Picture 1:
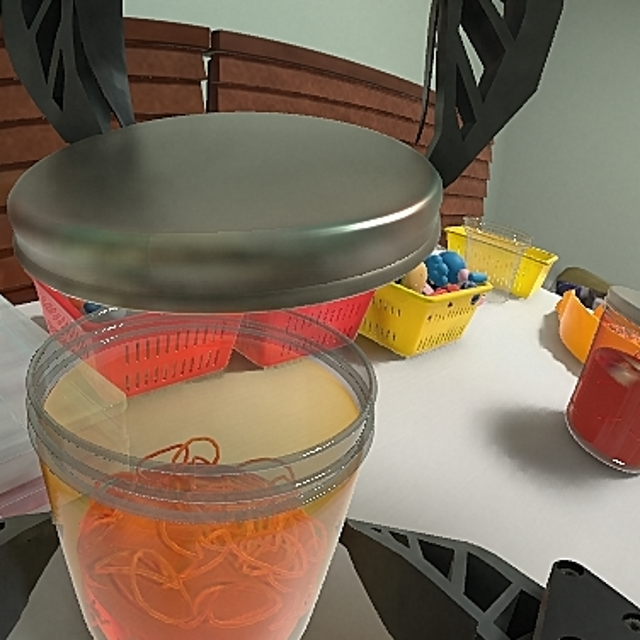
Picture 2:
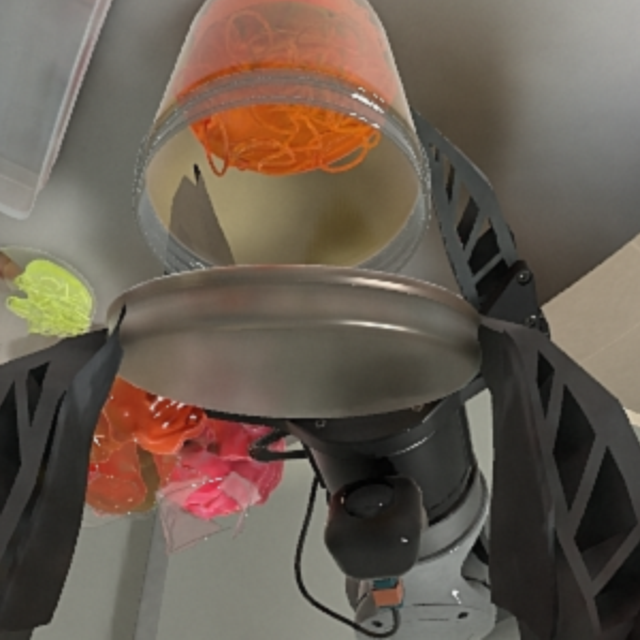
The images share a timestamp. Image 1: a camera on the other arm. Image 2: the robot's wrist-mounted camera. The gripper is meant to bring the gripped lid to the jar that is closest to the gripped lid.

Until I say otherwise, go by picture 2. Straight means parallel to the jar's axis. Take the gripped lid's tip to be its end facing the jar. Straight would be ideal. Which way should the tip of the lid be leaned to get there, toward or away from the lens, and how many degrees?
Away from the lens, 14°
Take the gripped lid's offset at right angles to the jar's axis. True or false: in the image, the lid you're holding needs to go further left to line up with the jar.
True
